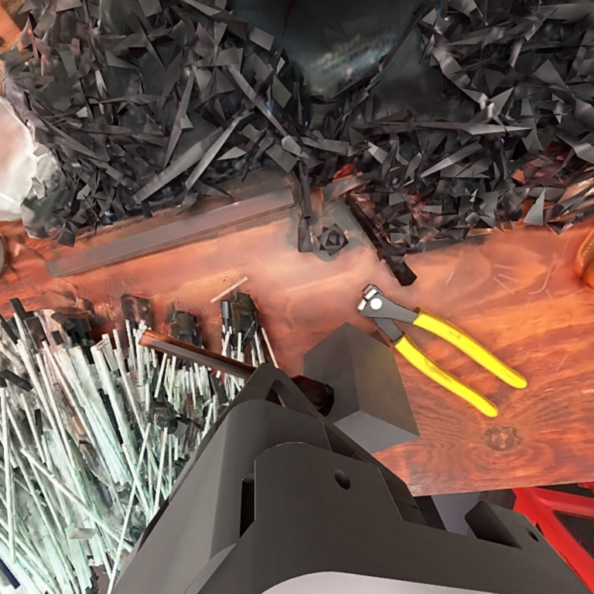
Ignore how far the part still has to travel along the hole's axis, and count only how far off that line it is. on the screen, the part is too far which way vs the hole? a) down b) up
b

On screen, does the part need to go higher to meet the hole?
No

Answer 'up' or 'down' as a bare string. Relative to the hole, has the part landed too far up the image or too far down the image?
up

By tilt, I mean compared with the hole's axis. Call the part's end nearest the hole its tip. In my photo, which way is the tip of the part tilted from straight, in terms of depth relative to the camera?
Toward the camera

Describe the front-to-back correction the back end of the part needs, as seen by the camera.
Leaning toward the camera

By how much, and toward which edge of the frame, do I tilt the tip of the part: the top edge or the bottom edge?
4° toward the bottom edge
